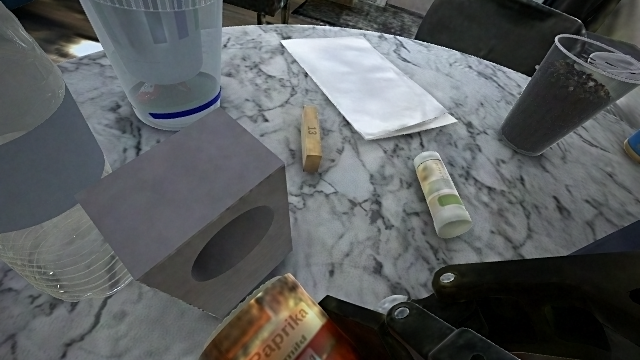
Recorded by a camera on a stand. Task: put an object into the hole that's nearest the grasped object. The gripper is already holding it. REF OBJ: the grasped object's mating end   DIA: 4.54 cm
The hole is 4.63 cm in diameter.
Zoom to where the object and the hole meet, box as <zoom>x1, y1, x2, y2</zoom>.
<zoom>20, 40, 340, 360</zoom>
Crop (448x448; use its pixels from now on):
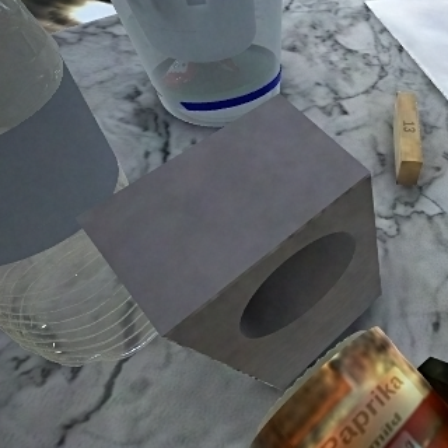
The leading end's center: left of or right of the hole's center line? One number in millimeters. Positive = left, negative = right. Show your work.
Leading end at [313, 376], hole at [303, 284]
Gap along the axis ≈ 25.8 mm
Pushed straight in, it lands at [260, 313]
Its miss has a component of 51.7 px left
Scale that way ≈ 3.37 px/mm
Offset = 51.7 / 3.37 = 15.3 mm
So: 15.3
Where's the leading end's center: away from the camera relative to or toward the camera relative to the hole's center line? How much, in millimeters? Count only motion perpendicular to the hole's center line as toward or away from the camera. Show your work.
Leading end at [313, 376], hole at [303, 284]
Gap along the axis ≈ 25.8 mm
Pushed straight in, it lands at [260, 313]
Its miss has a component of 6.7 px toward the camera
Scale that way ≈ 1.18 px/mm
Offset = 6.7 / 1.18 = 5.7 mm
So: toward, 5.7 mm
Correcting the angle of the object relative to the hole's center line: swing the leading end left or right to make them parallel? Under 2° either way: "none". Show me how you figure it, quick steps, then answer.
Leading end at [313, 376]
20 mm back along its center line: [360, 432]
If it were straight, that would be at [360, 431]
The difference has a component of 1.3 px left
At about 4.09 px/mm, that's 1.3 / 4.09 = 0.3 mm
Its rear end leans asin(0.3 / 20) = 1° that way, so its leading end points right
So: none
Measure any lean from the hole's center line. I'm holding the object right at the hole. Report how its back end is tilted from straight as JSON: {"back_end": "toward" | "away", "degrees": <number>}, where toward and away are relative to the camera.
{"back_end": "away", "degrees": 3}
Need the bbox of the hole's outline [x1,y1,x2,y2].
[239, 232, 355, 338]
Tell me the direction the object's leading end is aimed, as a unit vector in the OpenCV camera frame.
[-0.71, -0.65, 0.28]
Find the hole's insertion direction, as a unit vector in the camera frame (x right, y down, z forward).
[-0.72, -0.61, 0.32]
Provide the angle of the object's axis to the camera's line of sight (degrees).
81°
